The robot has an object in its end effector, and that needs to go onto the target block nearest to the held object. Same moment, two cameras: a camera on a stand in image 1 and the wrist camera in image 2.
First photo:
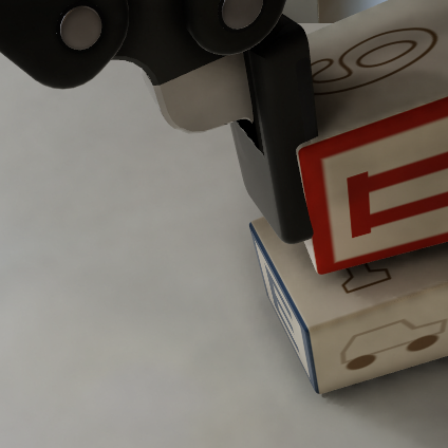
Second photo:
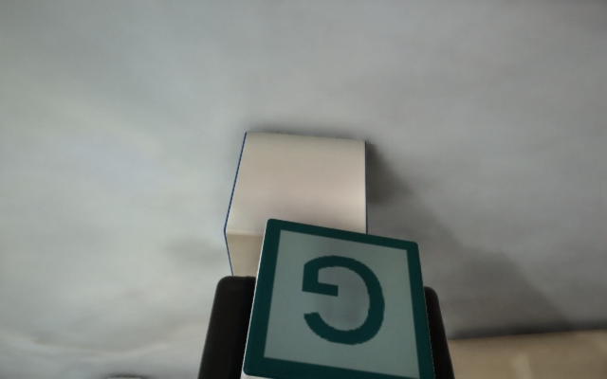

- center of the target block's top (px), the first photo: x=353, y=241
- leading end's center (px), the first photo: x=379, y=198
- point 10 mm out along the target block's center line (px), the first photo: x=352, y=207
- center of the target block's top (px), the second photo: x=293, y=272
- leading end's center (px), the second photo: x=328, y=269
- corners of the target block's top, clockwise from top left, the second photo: x=221, y=231, x=369, y=243, x=352, y=305, x=234, y=295
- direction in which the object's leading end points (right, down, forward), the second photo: [0.07, -0.73, 0.68]
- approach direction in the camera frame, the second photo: [0.08, -0.78, 0.62]
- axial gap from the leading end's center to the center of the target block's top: 1.8 mm
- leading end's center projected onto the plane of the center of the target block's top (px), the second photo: x=328, y=262
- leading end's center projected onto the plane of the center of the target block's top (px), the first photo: x=379, y=204
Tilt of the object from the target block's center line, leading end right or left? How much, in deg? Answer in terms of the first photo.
right, 2°
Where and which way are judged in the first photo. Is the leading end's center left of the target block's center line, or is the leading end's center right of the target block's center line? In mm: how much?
right, 4.3 mm
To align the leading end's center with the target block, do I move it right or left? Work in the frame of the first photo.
left
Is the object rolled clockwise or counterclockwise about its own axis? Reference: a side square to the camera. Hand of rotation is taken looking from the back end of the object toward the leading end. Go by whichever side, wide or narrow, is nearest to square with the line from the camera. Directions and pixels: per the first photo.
counterclockwise
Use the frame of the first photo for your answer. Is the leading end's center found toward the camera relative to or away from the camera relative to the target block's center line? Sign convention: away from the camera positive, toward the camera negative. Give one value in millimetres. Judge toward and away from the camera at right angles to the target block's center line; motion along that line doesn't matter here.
8.6
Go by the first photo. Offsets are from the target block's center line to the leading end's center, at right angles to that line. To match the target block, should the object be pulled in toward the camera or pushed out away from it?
Pulled in
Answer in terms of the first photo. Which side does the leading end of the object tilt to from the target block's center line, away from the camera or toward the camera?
toward
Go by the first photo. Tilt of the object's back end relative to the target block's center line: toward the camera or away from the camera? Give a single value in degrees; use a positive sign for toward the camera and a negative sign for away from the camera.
-5
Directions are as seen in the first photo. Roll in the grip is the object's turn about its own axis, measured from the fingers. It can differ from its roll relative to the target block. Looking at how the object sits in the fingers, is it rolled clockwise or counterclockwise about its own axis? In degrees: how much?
clockwise, 8°
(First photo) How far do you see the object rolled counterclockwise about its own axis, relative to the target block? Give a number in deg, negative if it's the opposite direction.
-7
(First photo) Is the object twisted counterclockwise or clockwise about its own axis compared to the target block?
clockwise
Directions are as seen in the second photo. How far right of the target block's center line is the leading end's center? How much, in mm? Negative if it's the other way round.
7.6
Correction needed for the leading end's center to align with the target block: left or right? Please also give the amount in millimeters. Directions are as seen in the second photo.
left, 7.6 mm
